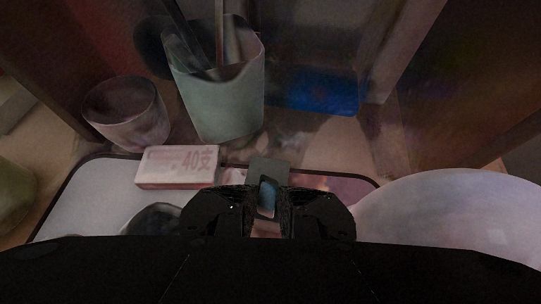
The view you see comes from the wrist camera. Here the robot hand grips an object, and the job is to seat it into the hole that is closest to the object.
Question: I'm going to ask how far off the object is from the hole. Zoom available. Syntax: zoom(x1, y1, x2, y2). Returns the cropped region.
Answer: zoom(220, 130, 340, 250)
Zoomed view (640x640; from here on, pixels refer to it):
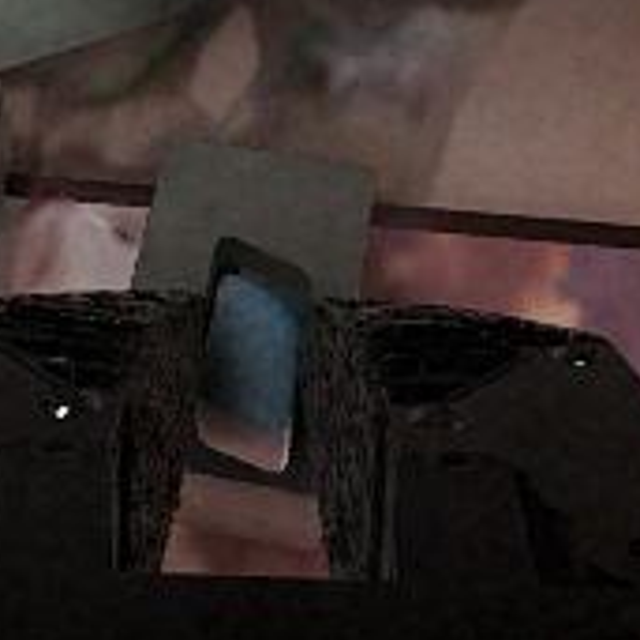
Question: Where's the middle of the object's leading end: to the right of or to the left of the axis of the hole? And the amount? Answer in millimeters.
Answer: left, 0.4 mm
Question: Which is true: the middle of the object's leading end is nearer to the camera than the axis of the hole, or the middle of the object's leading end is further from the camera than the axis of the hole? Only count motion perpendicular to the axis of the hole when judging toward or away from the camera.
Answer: nearer
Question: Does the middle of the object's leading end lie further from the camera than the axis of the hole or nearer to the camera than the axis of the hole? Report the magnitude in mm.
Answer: nearer, 14.1 mm
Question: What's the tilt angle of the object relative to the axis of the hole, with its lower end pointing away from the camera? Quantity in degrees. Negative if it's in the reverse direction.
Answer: -4
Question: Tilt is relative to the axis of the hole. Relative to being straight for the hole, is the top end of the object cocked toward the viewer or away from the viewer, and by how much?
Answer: Away from the viewer, 4°
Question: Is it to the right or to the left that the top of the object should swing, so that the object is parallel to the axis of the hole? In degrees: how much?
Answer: left, 1 deg
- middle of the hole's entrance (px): [256, 318]
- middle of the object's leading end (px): [251, 397]
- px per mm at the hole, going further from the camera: 6.4
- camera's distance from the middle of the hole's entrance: 18.1 cm
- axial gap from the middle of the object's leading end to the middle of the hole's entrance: 6.2 mm
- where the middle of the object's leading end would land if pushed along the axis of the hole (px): [251, 412]
